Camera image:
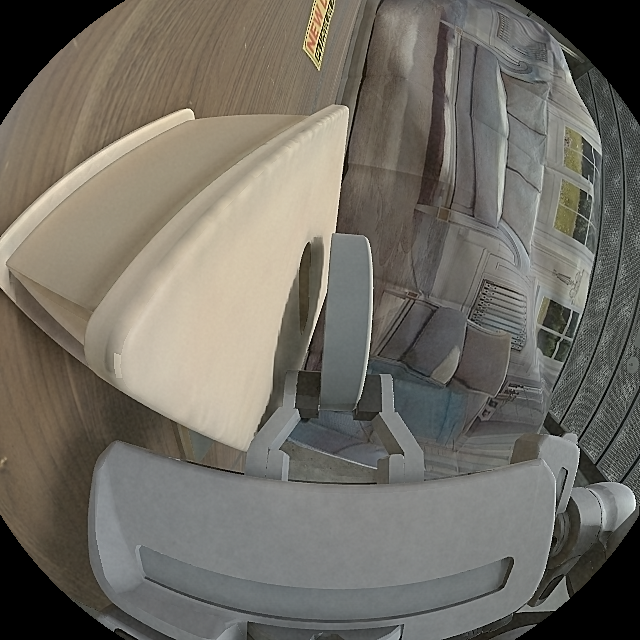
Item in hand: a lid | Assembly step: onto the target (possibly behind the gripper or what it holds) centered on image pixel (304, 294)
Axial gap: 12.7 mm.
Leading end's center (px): [326, 321]
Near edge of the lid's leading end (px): [324, 324]
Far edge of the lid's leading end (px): [327, 319]
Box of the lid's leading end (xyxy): [319, 233, 332, 409]
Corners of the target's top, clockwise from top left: [350, 105], [329, 285], [271, 461], [104, 377]
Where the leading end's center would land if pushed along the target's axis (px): [302, 315]
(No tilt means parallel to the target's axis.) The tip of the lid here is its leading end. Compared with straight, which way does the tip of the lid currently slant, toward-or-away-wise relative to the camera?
Toward the camera
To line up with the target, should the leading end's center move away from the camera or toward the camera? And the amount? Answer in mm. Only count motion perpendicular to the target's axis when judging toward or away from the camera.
Hard to tell from this view: somewhere between 16.0 mm toward and 5.0 mm toward. A closer look or another angle would help.
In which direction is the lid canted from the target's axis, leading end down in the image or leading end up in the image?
Down
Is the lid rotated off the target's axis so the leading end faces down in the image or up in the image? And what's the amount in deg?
10.0° down
